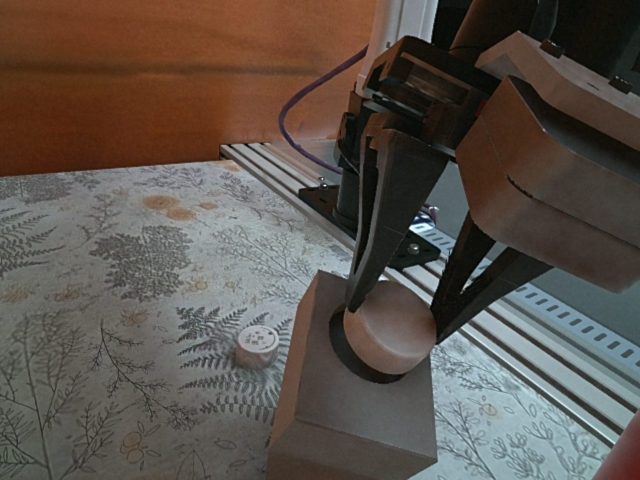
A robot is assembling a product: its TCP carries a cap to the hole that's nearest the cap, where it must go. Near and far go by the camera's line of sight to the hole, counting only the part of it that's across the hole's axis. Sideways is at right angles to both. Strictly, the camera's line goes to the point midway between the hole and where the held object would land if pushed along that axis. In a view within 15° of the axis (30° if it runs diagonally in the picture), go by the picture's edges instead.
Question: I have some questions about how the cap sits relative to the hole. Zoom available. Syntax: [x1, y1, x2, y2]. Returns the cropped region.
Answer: [290, 210, 490, 410]
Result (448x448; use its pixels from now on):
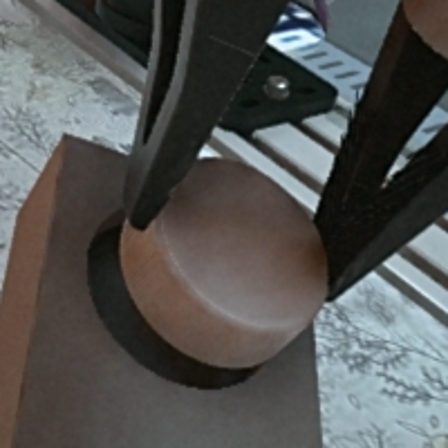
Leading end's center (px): [209, 273]
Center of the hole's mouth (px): [183, 288]
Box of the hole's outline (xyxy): [86, 201, 276, 389]
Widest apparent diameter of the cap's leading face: 203 px
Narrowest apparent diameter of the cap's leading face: 147 px
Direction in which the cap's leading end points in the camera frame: [-0.37, 0.61, 0.70]
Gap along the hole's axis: 4.4 mm
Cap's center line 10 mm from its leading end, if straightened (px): [232, 246]
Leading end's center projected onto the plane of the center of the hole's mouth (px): [199, 284]
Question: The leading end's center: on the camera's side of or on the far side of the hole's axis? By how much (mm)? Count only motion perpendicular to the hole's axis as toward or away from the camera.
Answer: 3.8 mm to the far side
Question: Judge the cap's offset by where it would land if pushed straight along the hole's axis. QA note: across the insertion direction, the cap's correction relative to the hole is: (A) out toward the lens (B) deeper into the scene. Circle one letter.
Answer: A
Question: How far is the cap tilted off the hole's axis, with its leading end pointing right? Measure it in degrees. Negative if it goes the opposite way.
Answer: -3
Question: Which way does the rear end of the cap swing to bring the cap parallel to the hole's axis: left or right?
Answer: Left
